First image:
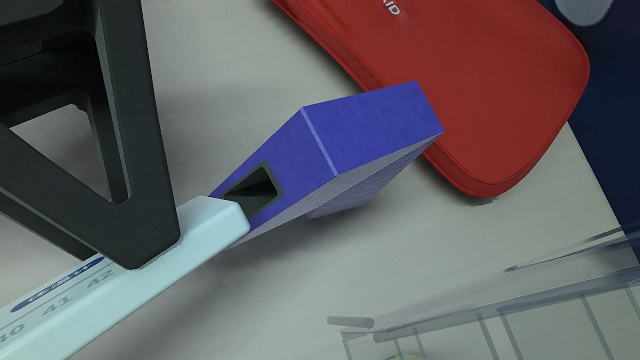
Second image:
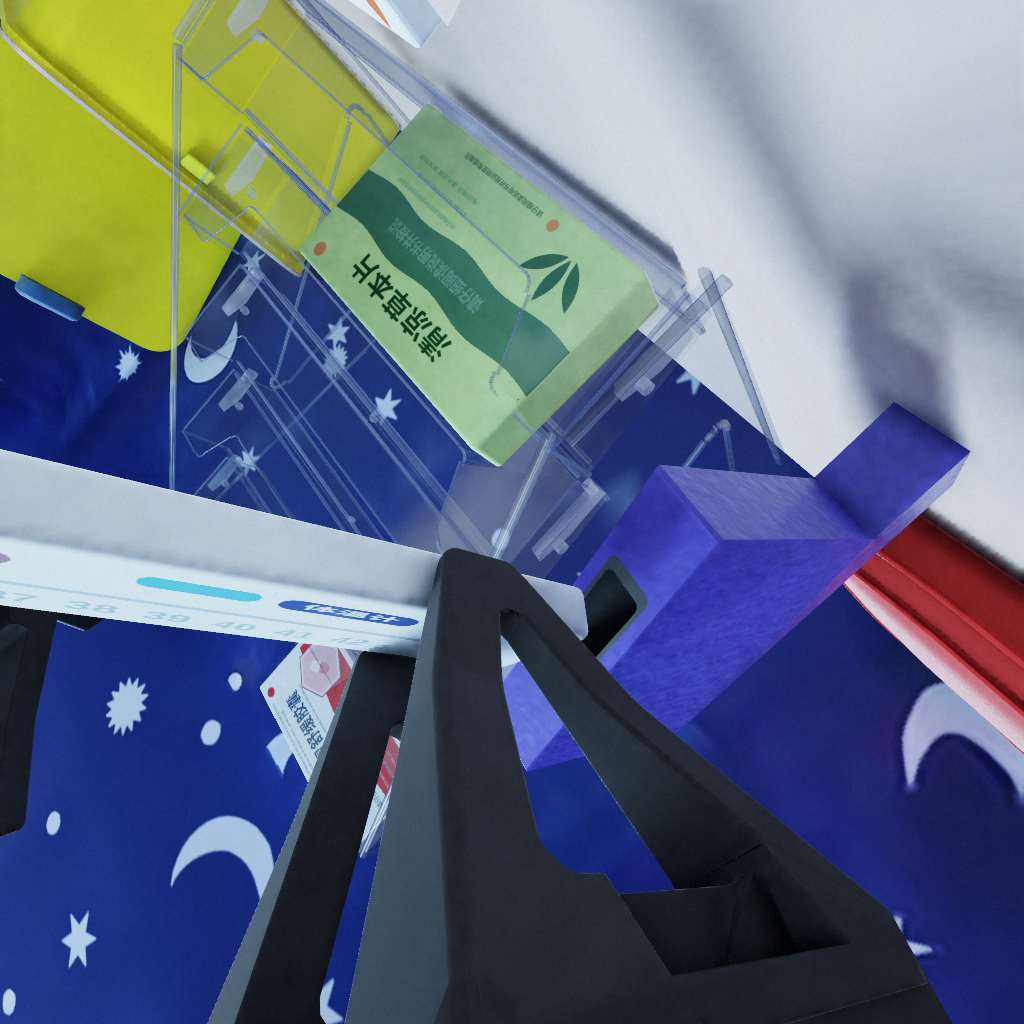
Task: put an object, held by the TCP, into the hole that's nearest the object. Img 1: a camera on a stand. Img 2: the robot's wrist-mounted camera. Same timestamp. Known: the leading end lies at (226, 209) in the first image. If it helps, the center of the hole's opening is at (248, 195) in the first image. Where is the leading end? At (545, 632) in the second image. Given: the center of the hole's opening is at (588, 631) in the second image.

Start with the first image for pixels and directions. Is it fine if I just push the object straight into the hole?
Not yet. Swing the object's tail end 10° up in the image and 7° closer to the camera, pivoting on its leading end. Twist it 22° counterclockwise, as seen from its tail end. Move the object 1.5 mm up in the image and 1.4 mm farther from the camera. Then slide it straight in.

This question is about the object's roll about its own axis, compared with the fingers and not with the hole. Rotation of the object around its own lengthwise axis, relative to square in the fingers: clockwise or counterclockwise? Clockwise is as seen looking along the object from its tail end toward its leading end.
clockwise
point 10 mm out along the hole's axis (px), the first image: (223, 205)
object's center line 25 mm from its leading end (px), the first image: (155, 253)
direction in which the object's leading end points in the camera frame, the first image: [0.68, -0.47, 0.57]
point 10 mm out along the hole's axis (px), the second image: (553, 636)
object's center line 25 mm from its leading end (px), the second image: (446, 615)
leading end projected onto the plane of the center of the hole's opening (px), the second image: (581, 628)
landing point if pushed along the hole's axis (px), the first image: (252, 199)
